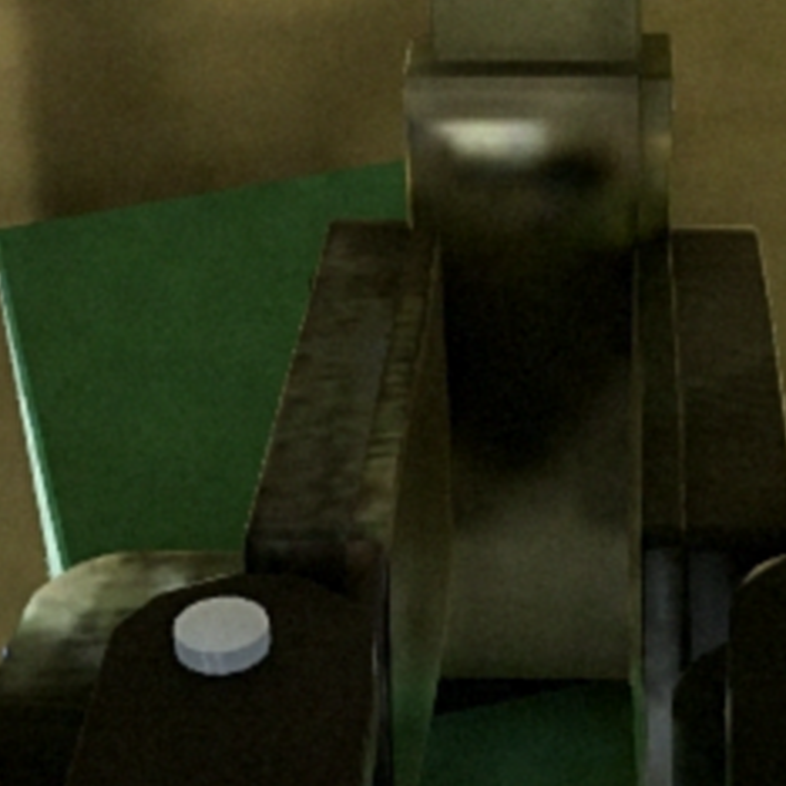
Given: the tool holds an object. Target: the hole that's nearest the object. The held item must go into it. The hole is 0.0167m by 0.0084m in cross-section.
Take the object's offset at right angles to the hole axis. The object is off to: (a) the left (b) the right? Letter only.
b

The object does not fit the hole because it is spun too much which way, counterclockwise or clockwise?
clockwise

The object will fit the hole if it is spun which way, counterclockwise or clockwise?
counterclockwise

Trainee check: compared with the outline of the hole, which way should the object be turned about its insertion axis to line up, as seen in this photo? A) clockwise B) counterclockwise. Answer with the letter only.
B

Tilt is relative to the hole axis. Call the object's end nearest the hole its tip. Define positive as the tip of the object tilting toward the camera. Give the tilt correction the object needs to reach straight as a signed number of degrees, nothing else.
-7
